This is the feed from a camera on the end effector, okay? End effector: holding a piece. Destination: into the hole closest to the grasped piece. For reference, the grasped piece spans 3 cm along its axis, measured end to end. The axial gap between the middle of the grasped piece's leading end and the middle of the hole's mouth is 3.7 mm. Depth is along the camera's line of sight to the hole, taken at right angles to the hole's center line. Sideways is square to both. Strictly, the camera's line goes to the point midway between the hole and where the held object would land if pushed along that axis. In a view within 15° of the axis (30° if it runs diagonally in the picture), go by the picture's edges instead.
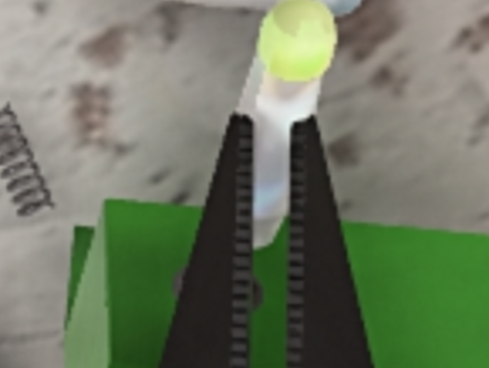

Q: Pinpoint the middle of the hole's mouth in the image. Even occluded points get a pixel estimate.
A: [217, 289]

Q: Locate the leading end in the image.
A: [242, 242]

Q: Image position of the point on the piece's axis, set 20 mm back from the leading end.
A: [280, 94]

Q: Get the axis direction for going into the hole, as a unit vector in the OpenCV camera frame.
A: [-0.17, 0.72, 0.68]

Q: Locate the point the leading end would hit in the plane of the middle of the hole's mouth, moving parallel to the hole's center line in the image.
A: [232, 267]

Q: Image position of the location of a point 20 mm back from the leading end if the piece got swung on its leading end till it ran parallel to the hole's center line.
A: [301, 95]

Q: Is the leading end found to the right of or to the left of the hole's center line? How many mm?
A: right, 1 mm

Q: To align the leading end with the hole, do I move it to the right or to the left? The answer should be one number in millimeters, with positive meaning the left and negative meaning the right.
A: +1

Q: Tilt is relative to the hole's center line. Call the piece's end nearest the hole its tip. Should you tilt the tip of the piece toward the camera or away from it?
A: toward

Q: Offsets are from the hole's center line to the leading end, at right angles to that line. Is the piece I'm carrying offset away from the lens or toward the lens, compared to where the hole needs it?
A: It's offset away from the lens.

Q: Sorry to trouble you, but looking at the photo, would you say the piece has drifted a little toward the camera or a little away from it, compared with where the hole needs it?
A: away

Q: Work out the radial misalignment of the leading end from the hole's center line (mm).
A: 3 mm
